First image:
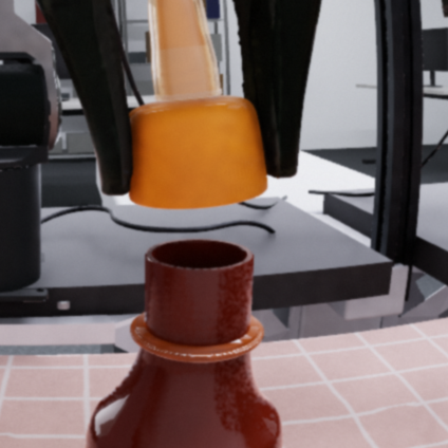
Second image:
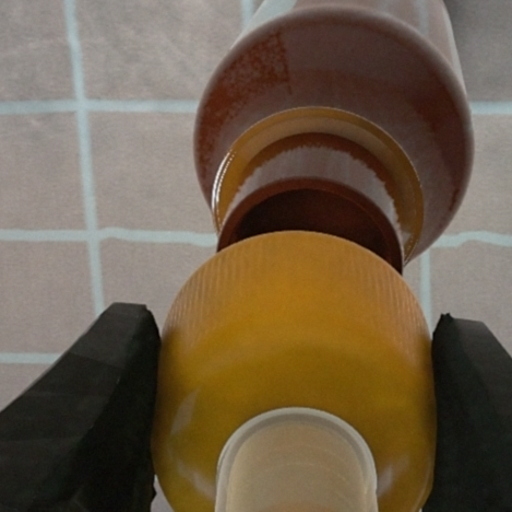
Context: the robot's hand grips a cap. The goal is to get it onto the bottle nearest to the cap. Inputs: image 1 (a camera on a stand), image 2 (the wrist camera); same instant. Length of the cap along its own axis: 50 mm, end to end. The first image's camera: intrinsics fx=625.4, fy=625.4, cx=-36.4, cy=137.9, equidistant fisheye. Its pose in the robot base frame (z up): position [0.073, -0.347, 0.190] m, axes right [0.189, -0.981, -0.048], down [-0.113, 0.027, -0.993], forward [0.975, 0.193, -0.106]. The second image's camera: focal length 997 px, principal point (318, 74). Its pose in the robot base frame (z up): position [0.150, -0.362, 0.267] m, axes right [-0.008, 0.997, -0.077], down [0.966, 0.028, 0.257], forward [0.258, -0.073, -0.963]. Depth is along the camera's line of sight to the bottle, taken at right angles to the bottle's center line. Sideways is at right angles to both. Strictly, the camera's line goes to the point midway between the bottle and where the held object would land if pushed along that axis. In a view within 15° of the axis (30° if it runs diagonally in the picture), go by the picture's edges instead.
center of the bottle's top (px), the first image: (199, 253)
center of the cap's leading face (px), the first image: (198, 193)
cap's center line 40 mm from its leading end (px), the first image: (180, 16)
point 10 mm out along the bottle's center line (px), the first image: (200, 209)
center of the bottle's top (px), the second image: (308, 265)
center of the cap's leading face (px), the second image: (296, 352)
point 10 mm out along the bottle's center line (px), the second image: (301, 302)
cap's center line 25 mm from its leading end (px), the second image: (291, 494)
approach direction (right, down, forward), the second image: [0.08, -0.26, 0.96]
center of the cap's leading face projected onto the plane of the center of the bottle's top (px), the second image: (305, 302)
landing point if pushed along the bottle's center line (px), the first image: (197, 246)
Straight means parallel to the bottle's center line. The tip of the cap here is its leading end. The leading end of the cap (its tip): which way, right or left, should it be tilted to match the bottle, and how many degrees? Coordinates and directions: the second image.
Right, 5°
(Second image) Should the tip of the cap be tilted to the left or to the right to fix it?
The tip should be tilted to the right.
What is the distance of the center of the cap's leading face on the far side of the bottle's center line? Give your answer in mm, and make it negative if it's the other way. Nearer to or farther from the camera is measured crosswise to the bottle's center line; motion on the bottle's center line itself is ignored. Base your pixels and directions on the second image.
5.3
